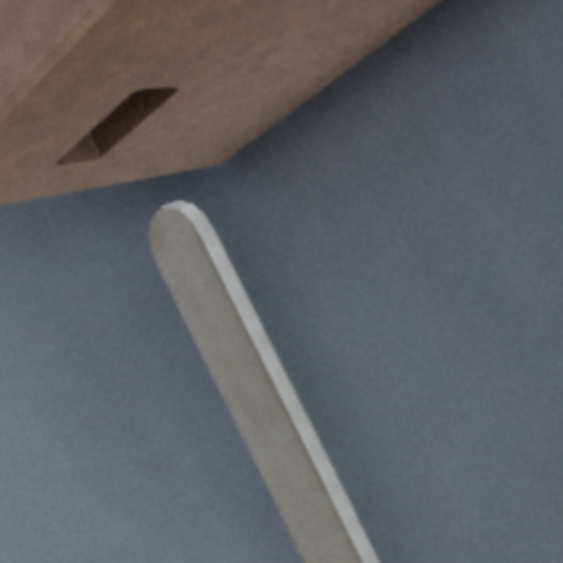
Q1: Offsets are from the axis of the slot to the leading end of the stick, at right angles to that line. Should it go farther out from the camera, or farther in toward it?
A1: Farther out from the camera, 4 mm.

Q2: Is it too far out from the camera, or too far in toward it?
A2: Too far in toward the camera, 4 mm.

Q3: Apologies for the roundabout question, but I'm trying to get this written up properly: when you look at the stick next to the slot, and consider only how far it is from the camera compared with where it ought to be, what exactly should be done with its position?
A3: Move it farther from the camera
